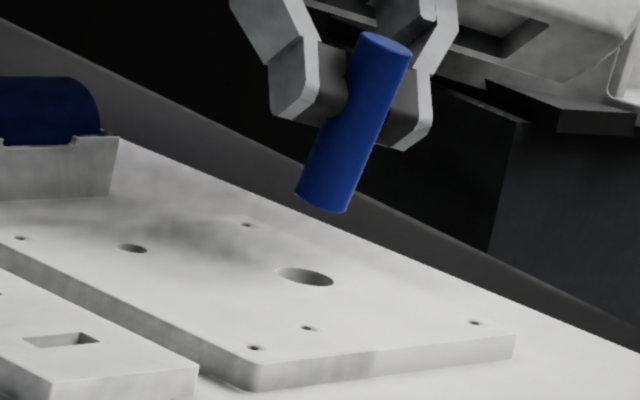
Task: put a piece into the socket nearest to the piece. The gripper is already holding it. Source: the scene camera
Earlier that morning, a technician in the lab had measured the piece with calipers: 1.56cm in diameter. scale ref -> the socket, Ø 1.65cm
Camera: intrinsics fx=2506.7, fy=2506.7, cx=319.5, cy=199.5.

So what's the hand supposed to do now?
Swing the piece's tail end 11° left, pivoting on its lower end. Then slide it straight in.
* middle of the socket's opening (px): [304, 276]
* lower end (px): [319, 201]
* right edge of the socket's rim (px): [333, 282]
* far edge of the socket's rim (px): [306, 269]
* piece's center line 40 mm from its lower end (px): [374, 72]
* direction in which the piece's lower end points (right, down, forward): [-0.38, 0.89, 0.24]
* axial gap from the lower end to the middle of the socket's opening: 21.9 mm
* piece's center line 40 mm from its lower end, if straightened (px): [348, 63]
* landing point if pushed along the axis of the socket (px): [303, 275]
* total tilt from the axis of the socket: 11°
